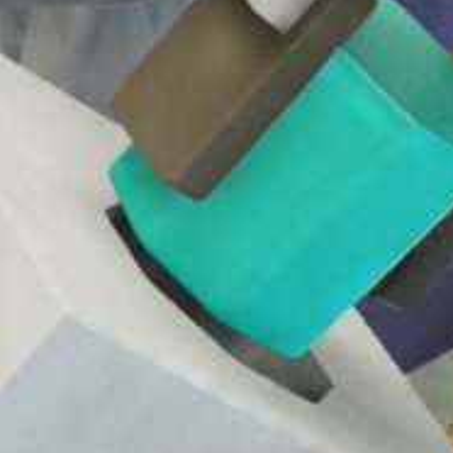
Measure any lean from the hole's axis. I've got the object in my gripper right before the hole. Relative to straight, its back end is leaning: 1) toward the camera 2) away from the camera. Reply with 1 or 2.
1

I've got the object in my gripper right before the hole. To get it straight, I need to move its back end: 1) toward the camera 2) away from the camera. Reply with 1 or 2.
2

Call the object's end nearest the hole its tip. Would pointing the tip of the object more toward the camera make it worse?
No

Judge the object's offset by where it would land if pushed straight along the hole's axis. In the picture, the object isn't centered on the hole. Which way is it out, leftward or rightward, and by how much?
Leftward, 5.0 mm

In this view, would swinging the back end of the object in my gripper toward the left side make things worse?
No
